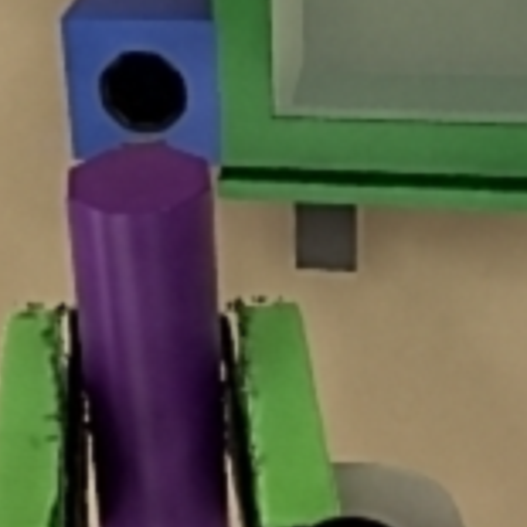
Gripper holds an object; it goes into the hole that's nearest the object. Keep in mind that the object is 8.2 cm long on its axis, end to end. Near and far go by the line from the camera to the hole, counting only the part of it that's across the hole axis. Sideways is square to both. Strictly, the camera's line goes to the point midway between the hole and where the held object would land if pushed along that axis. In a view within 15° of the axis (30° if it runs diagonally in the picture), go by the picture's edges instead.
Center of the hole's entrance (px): (142, 92)
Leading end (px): (144, 155)
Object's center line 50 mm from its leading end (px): (152, 324)
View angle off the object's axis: 26 degrees
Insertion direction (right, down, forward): [0.19, -0.40, 0.89]
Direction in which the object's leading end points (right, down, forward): [-0.04, -0.40, 0.91]
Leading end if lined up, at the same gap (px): (119, 137)

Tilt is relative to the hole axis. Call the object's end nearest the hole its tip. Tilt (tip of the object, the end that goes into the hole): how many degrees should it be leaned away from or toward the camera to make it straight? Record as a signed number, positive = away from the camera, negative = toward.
-6°

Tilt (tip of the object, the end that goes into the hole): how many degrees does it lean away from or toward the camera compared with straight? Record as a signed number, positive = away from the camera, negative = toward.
6°
